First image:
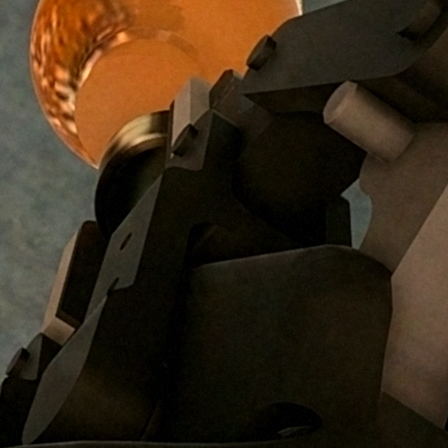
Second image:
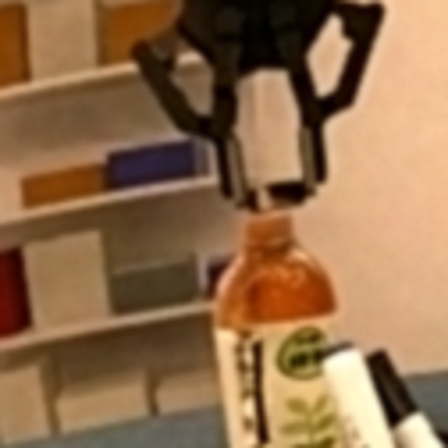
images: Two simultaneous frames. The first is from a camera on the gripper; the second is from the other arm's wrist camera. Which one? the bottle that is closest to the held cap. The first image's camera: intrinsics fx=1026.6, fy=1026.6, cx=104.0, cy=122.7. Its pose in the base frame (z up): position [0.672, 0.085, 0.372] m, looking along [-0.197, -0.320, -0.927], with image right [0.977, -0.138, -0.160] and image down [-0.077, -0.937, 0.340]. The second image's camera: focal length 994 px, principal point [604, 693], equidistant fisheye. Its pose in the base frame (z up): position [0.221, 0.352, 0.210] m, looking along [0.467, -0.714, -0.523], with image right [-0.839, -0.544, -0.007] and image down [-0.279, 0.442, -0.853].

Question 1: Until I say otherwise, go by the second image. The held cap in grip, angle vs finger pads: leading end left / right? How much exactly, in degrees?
Can't tell exactly from this view: probably between 12 degrees left and 18 degrees right. I'd look again from closer, or from another side.

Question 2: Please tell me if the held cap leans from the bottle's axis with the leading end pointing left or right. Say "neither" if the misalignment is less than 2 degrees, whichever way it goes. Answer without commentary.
right

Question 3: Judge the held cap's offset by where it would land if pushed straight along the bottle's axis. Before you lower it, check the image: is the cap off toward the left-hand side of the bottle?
No

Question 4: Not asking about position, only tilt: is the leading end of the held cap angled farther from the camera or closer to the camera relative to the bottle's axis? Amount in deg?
closer, 6 degrees

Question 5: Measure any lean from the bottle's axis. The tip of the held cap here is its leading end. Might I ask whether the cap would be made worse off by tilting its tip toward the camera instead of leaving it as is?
Yes

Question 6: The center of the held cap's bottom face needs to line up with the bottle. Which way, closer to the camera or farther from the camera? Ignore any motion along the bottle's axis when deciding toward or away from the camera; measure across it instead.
closer

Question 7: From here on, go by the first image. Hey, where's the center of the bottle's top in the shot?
[138, 119]

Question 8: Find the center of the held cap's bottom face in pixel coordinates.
[173, 179]

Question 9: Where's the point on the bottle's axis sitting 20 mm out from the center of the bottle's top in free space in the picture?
[123, 157]

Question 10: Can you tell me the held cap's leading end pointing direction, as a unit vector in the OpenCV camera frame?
[0.04, -0.34, 0.94]

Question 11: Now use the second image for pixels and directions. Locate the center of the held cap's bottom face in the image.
[278, 210]

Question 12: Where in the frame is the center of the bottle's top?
[267, 217]

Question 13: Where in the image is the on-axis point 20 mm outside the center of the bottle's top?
[264, 179]

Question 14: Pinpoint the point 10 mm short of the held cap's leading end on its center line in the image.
[275, 192]

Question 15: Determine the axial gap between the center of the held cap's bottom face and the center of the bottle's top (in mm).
2 mm

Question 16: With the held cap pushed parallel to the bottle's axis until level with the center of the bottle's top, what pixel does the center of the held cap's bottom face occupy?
[278, 214]

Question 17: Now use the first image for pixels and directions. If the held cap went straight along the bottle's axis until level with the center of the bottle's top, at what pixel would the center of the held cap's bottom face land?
[174, 175]

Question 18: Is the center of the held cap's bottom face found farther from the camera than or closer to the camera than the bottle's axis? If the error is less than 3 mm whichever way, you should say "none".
farther

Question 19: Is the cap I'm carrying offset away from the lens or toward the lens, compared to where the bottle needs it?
It's offset away from the lens.
